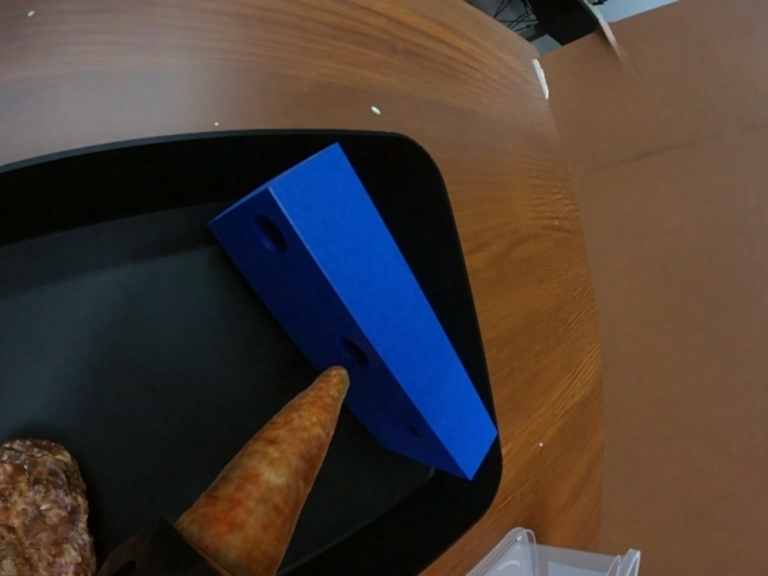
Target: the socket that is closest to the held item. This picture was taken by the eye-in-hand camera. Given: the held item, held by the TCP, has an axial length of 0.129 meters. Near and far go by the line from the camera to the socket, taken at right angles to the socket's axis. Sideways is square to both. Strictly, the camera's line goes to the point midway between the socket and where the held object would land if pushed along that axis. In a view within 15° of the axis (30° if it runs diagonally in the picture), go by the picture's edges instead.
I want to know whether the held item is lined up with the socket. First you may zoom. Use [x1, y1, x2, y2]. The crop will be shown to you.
[240, 320, 400, 480]
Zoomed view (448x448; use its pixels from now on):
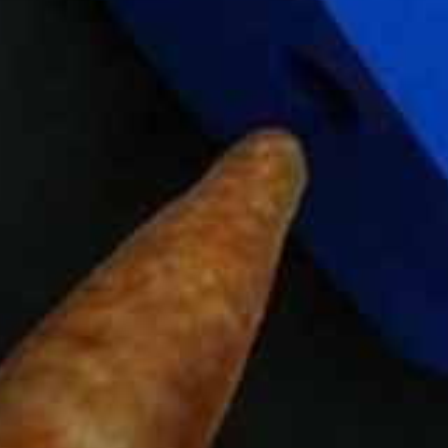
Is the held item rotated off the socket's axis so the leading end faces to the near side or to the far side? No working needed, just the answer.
far side
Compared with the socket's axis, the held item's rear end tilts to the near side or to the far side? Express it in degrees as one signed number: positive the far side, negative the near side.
-27
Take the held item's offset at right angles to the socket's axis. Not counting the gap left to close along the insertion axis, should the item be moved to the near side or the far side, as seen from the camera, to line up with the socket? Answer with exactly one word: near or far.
near
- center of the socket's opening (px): (313, 89)
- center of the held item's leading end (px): (285, 139)
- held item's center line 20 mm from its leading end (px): (213, 255)
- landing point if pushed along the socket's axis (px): (307, 113)
